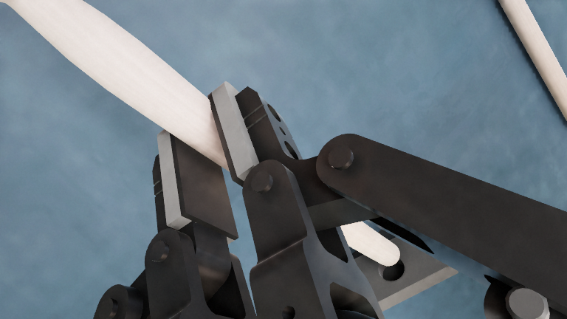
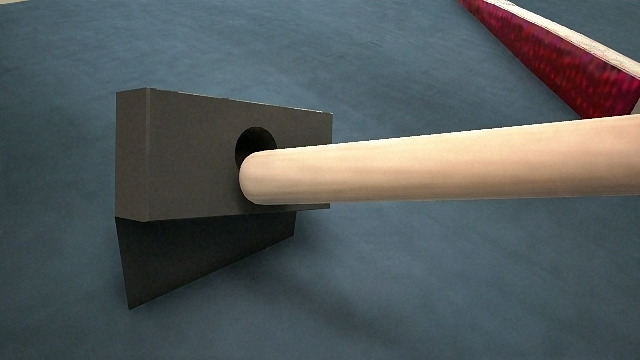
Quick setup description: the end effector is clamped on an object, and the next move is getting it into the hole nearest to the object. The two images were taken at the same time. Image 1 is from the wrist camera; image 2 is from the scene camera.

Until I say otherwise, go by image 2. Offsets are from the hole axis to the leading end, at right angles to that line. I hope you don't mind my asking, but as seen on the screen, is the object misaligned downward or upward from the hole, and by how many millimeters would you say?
Downward, 7 mm
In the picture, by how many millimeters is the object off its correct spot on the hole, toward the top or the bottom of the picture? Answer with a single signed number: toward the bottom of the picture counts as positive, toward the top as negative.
+7 mm
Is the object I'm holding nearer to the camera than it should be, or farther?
It's nearer than it should be.
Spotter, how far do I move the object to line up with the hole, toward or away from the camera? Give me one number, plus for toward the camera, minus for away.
-3 mm
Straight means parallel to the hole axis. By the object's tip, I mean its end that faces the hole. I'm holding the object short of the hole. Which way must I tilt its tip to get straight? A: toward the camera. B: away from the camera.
B
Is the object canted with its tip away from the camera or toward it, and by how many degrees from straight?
Tip toward the camera, 9°
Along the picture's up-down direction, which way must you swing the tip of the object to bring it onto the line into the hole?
Upward
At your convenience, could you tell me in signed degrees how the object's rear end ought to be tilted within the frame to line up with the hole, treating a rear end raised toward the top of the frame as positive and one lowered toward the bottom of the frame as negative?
-5°
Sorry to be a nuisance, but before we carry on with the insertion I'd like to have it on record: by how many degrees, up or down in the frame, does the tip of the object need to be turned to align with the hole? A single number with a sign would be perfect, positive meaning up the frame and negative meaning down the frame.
+5°
